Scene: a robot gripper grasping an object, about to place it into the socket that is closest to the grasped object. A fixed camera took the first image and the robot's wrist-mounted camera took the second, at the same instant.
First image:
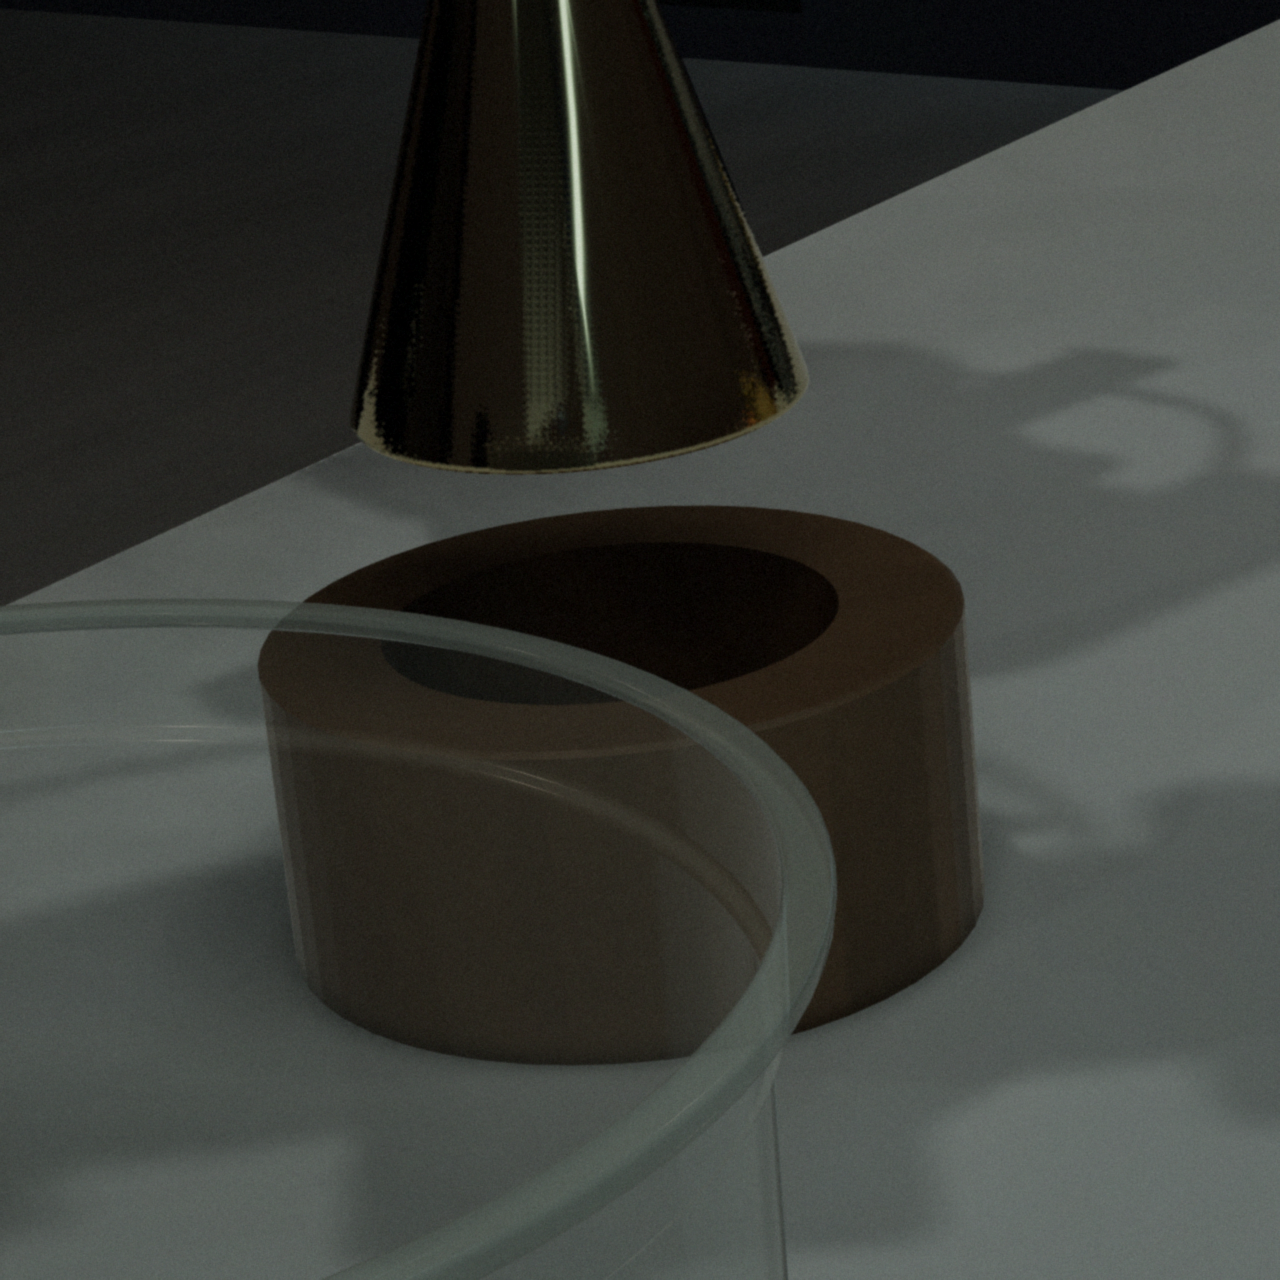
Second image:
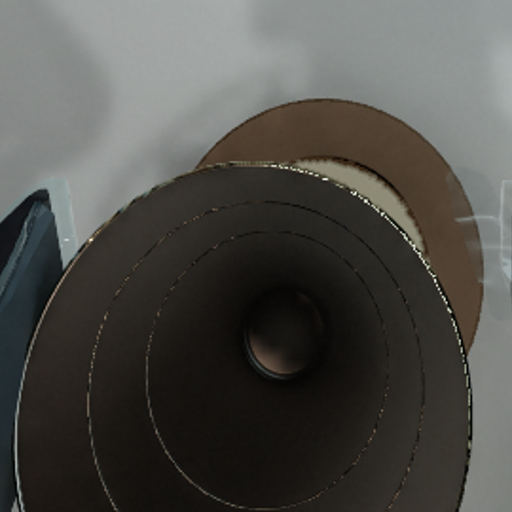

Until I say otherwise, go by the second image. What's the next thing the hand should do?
Shift the object 1 mm up in the image. Then push it straight in.
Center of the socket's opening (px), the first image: [609, 619]
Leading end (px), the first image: [579, 399]
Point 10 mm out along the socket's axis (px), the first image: [601, 538]
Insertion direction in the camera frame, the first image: [0.09, 0.93, 0.35]
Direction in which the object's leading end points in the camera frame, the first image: [0.09, 0.93, 0.36]
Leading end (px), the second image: [315, 281]
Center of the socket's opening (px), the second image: [321, 267]
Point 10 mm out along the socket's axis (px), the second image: [318, 270]
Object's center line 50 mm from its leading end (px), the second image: [299, 309]
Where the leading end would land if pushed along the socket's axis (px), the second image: [322, 271]
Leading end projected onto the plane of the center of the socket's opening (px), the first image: [602, 621]

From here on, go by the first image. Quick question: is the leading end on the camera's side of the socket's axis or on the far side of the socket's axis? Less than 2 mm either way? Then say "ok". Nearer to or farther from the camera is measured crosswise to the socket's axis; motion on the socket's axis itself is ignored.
ok
